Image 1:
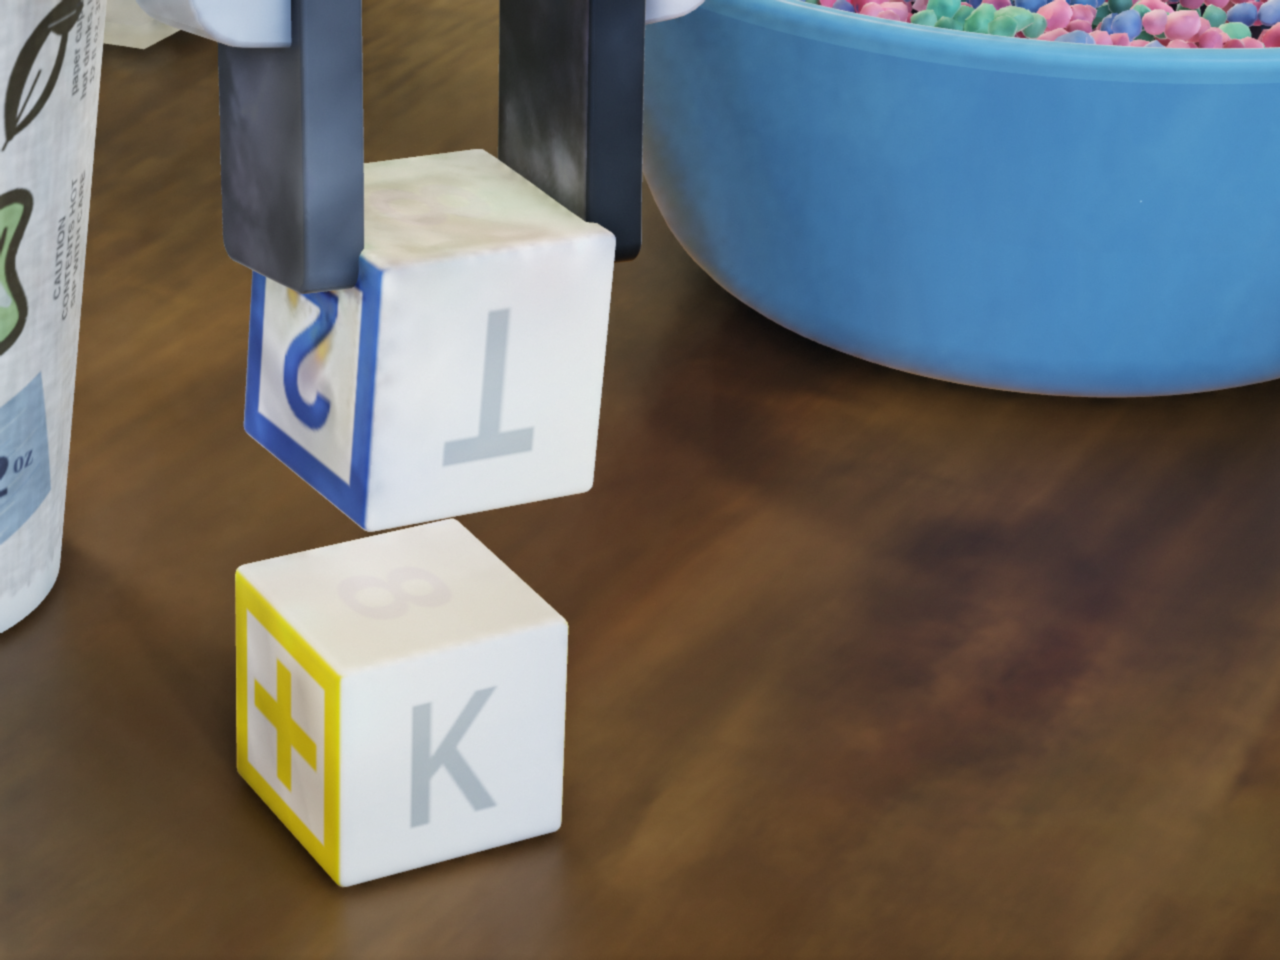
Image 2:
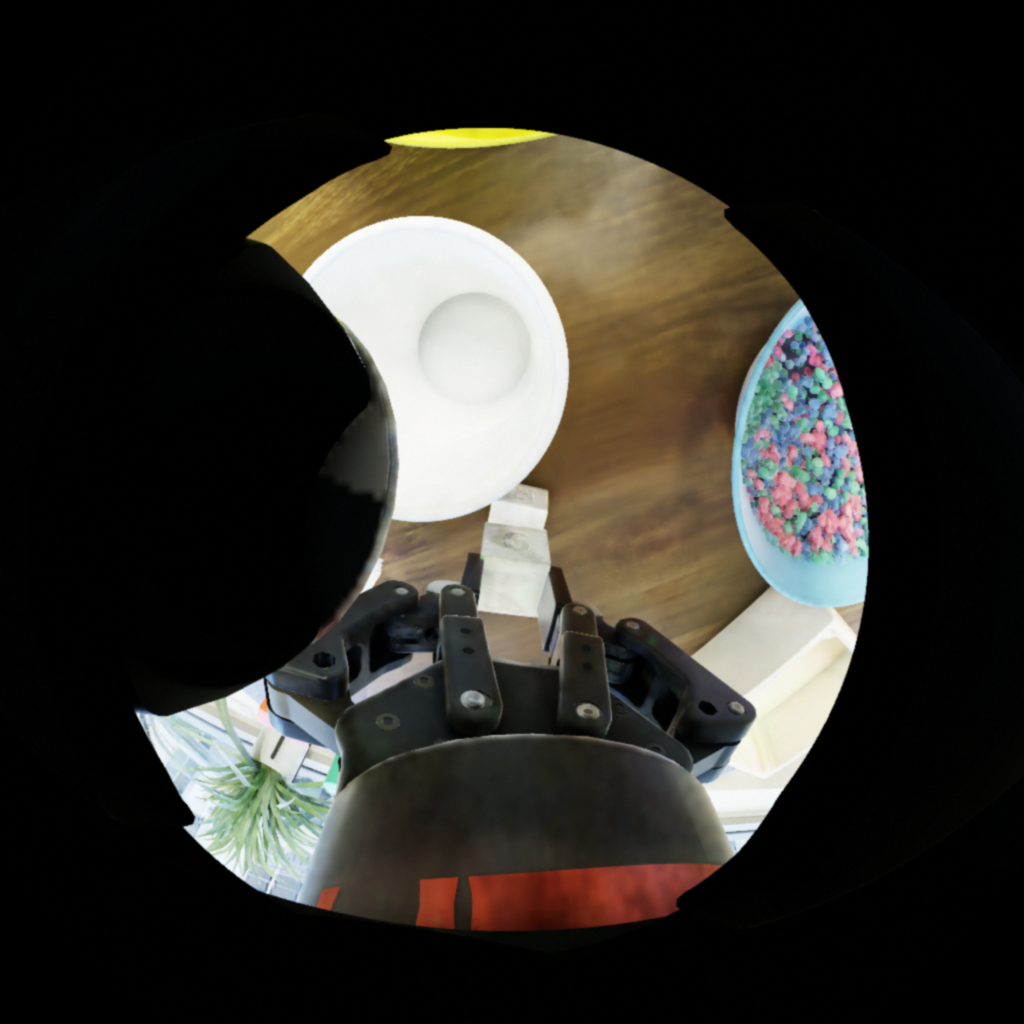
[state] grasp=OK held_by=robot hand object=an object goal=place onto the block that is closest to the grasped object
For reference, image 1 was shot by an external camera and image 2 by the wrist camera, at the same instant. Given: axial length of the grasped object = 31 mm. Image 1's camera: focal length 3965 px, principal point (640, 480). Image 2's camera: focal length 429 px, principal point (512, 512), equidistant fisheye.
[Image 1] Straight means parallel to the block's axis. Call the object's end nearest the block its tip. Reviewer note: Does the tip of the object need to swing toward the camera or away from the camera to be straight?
The tip needs to swing 3° away from the camera.
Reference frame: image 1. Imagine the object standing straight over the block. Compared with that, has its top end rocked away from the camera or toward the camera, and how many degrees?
Away from the camera, 3 degrees.
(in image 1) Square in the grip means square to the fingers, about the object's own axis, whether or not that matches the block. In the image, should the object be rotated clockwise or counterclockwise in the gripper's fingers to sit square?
clockwise
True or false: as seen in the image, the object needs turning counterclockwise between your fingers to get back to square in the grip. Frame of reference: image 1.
False
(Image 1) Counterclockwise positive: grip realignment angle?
-3°
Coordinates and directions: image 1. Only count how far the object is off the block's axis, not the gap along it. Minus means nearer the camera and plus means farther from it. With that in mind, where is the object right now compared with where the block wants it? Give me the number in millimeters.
-2.1 mm
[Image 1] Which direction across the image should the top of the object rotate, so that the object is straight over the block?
Left
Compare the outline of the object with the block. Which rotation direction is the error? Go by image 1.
Counterclockwise
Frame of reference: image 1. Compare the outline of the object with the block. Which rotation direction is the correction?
Clockwise
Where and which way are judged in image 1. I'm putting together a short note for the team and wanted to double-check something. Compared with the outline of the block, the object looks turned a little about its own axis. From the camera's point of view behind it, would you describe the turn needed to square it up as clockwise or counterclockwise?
Clockwise
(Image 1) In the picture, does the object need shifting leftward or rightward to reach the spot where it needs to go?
It needs shifting leftward.
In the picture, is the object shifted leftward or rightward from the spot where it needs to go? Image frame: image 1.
It's shifted rightward.
